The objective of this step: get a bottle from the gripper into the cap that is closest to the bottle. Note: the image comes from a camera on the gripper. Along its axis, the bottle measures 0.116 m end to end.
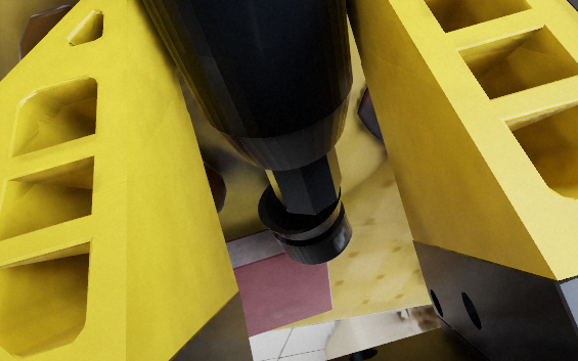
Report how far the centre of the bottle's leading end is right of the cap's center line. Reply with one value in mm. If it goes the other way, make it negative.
4.0

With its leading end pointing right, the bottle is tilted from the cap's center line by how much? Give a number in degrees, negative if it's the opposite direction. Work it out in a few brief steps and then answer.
Leading end at [308, 187]
50 mm back along its center line: [264, 38]
If it were straight, that would be at [246, 44]
The difference has a component of 18.0 px right
At about 5.05 px/mm, that's 18.0 / 5.05 = 3.6 mm
Its rear end leans asin(3.6 / 50) = 4° that way, so its leading end points left
Answer: -4

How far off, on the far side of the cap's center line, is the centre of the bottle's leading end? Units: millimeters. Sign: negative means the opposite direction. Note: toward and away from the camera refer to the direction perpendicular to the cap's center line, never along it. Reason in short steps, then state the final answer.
Leading end at [308, 187], cap at [299, 199]
Gap along the axis ≈ 10.1 mm
Pushed straight in, it lands at [317, 206]
Its miss has a component of 14.4 px towards the camera
Scale that way ≈ 2.73 px/mm
Offset = 14.4 / 2.73 = 5.3 mm
Answer: -5.3
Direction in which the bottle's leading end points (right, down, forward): [0.20, 0.67, 0.72]
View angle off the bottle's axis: 38 deg
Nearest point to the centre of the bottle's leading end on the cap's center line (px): [290, 179]
